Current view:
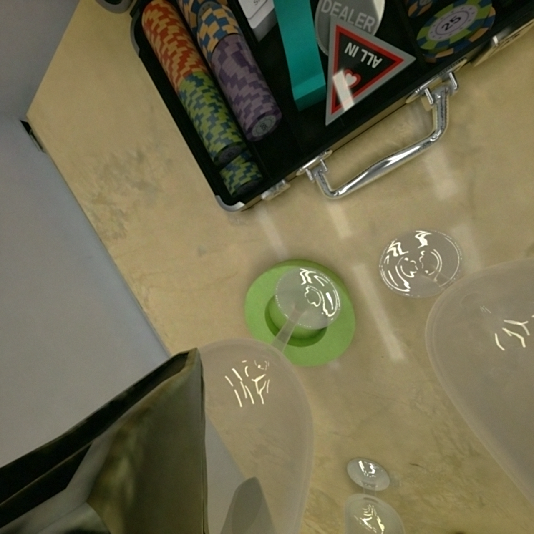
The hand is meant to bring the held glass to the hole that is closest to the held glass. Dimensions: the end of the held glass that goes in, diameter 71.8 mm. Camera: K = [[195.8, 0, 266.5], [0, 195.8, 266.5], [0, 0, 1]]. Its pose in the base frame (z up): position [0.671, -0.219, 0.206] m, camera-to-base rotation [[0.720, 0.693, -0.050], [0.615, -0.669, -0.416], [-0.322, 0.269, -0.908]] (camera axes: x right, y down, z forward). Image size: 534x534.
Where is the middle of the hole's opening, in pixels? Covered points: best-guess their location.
(294, 319)
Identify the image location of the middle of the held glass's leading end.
(306, 298)
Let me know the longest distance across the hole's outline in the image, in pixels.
66
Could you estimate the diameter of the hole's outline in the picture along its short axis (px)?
55
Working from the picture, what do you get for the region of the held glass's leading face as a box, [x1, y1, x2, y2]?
[275, 266, 341, 327]
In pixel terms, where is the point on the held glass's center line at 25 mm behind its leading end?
(299, 309)
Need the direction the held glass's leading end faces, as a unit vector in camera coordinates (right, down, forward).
[0.43, -0.30, 0.85]
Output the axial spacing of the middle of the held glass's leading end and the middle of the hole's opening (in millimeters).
5.2
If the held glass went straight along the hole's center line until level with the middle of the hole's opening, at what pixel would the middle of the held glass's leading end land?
(306, 296)
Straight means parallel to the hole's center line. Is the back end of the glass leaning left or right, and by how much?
Left, 6°
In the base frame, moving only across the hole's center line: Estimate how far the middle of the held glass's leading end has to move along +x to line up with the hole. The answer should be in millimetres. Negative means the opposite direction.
10.9
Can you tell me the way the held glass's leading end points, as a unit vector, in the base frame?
[0.06, 0.11, -0.99]
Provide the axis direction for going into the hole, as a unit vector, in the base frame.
[0.00, 0.00, -1.00]
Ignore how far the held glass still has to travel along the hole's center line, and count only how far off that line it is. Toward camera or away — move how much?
33.2 mm away from the camera.
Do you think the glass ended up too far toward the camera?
Yes
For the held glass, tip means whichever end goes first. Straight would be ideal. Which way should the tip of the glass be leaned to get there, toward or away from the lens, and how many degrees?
Away from the lens, 4°
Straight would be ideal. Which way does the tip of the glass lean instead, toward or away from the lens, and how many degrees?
Toward the lens, 4°
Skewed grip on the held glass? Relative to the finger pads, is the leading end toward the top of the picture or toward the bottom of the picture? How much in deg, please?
0°
